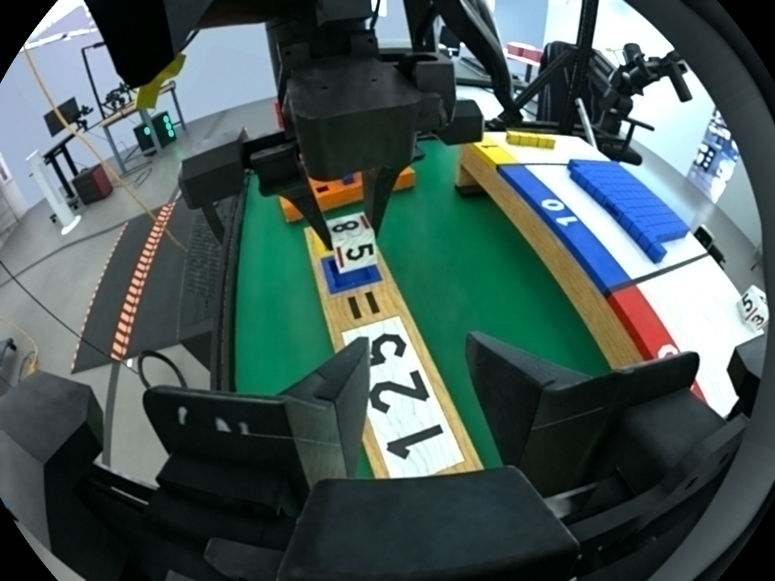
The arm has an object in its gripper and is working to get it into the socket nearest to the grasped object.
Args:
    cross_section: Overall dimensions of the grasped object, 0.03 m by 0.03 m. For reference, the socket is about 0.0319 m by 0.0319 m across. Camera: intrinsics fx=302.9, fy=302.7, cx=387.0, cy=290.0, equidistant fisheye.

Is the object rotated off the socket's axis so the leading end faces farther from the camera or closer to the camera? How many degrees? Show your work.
Leading end at [354, 257]
30 mm back along its center line: [348, 225]
If it were straight, that would be at [350, 227]
The difference has a component of 2.2 px farther from the camera
At about 0.83 px/mm, that's 2.2 / 0.83 = 2.7 mm
Its top leans asin(2.7 / 30) = 5° that way, so its leading end points closer to the camera
So: Closer, 5 degrees
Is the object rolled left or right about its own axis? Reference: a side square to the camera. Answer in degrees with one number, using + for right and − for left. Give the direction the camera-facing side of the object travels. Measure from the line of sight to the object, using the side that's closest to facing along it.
+7
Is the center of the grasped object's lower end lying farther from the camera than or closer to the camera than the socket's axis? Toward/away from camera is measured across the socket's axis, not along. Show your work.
Leading end at [354, 257], socket at [350, 269]
Gap along the axis ≈ 15.5 mm
Pushed straight in, it lands at [356, 270]
Its miss has a component of 2.3 px closer to the camera
Scale that way ≈ 0.86 px/mm
Offset = 2.3 / 0.86 = 2.7 mm
So: Closer
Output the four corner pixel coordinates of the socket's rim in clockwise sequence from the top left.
[327, 261], [363, 252], [374, 277], [335, 287]
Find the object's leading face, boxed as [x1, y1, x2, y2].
[332, 242, 377, 273]
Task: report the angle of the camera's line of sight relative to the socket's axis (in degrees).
44 degrees
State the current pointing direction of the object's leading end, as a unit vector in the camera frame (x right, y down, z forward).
[0.07, 0.70, 0.71]
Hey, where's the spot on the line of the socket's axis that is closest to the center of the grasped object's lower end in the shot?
[347, 255]
